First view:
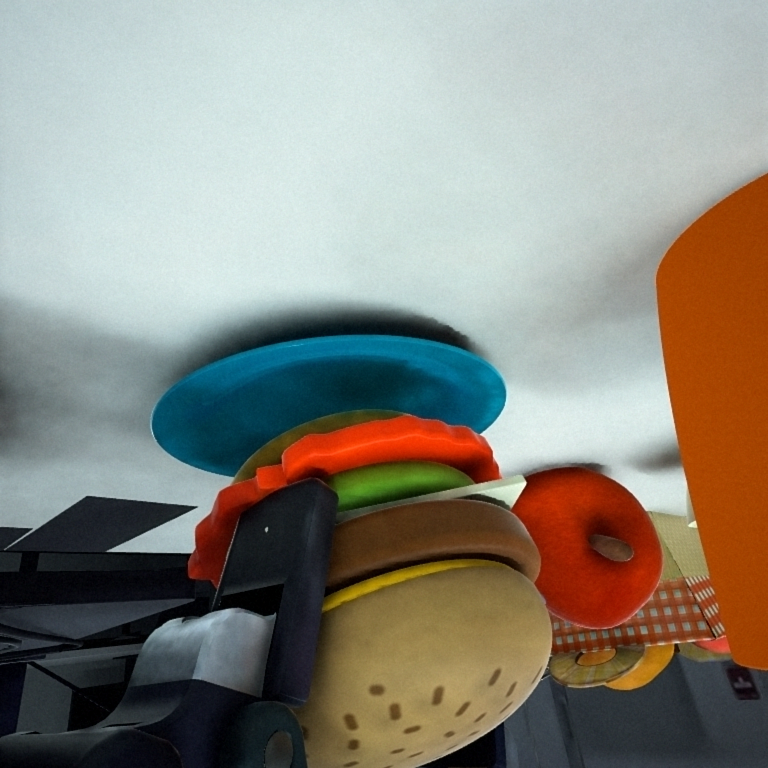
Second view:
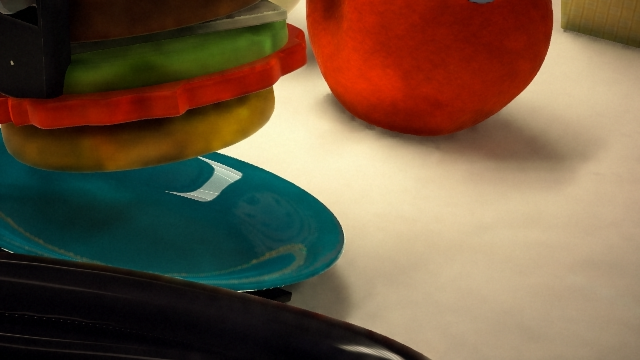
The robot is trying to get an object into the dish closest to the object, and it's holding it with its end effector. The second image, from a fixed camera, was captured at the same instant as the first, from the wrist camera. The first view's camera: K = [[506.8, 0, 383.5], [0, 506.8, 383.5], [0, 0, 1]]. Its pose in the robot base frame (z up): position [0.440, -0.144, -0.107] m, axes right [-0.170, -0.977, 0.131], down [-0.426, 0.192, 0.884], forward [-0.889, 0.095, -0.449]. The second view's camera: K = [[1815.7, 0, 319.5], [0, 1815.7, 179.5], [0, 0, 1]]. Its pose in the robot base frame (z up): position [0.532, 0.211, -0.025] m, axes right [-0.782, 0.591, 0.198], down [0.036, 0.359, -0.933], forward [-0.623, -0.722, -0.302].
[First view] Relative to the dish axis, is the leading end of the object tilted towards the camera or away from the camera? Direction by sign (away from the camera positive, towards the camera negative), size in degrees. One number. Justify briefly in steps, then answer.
If it were straight, the object would be seen about 73° from end-on
It's seen about 57° from end-on
Its tail end leans 73 - 57 = 16° towards the camera, so its leading end points away from the camera
Final answer: 16
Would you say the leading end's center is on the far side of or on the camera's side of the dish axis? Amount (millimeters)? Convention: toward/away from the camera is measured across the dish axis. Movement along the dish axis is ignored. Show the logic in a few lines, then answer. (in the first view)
The first view: leading end at (340, 479), dish at (337, 430)
The second view: leading end at (142, 136), dish at (136, 198)
Let g be the gap along the axis, d the offset away from the first view's camera, and s the offset to the right in the first view
s ≈ -0.3 mm
In the first view it looks 13.6 mm out along the axis: 0.93 g + 0.38 d = 13.6
In the second view it looks -1.0 mm across the axis (right is positive): 0.93 d - 0.38 s = -1.0
Solving: g = 15.1 mm, d = -1.2 mm
Final answer: 1.2 mm to the camera's side
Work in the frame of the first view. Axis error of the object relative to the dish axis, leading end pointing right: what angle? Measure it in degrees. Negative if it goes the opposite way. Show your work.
Leading end at (340, 479)
50 mm back along its center line: (393, 673)
If it were straight, that would be at (360, 687)
The difference has a component of 32.2 px right
At about 4.53 px/mm, that's 32.2 / 4.53 = 7.1 mm
Its tail end leans asin(7.1 / 50) = 8° that way, so its leading end points left
Final answer: -8
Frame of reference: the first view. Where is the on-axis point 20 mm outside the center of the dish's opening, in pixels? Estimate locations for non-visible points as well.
(343, 497)
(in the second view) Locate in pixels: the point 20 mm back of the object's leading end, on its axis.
(129, 51)
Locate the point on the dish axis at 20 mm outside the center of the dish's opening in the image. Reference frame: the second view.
(151, 116)
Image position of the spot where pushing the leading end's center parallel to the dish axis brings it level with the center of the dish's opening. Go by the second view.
(131, 198)
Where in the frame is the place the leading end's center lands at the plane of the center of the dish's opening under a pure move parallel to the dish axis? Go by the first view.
(335, 428)
